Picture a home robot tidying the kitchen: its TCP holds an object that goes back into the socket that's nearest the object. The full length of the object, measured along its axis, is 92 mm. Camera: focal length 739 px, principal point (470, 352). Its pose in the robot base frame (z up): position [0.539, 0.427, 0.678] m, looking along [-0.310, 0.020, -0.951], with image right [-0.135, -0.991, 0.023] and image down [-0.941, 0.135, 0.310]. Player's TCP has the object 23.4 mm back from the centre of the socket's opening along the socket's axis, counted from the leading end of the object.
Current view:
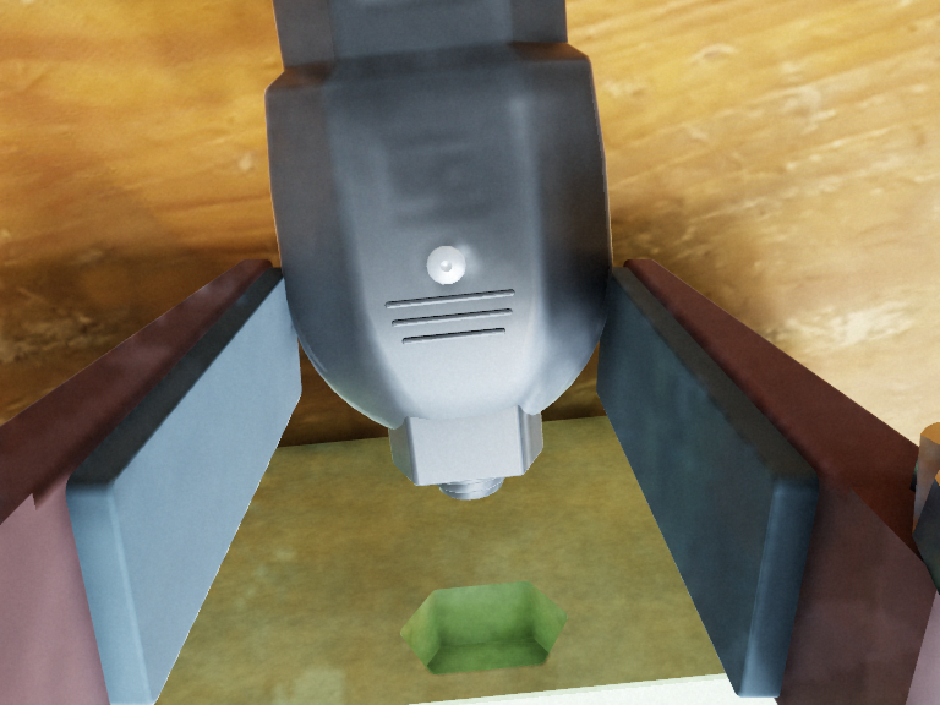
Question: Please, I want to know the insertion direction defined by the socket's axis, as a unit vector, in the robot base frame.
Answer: [-1.00, 0.05, 0.00]
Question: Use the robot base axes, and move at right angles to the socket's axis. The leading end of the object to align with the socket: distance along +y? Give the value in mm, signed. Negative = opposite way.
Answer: 0
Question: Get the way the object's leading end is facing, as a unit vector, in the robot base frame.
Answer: [-1.00, 0.04, 0.00]
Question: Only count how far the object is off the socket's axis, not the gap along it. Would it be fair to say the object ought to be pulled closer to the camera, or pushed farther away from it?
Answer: pulled
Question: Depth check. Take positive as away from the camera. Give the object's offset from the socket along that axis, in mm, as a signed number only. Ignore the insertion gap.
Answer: +2
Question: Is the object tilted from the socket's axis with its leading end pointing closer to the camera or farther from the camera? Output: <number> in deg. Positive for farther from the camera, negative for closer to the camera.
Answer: 0
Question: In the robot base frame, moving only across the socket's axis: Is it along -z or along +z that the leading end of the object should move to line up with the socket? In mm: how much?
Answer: 2 mm +z
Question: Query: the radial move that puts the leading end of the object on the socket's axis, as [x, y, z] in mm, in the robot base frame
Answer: [0.0, 0.1, 2.3]
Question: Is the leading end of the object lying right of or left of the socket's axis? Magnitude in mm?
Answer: 0 mm
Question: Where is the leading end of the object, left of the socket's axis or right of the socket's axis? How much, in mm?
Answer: 0 mm
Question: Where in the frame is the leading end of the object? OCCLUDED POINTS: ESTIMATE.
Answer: (471, 484)
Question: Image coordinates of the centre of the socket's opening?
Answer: (484, 623)
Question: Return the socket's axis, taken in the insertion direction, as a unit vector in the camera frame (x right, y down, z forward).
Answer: [0.09, 0.95, 0.31]
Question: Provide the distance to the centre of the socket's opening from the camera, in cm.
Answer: 12.5 cm
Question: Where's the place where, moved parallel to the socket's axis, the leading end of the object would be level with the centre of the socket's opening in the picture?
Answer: (484, 614)
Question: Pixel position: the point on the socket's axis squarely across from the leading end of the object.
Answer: (470, 492)
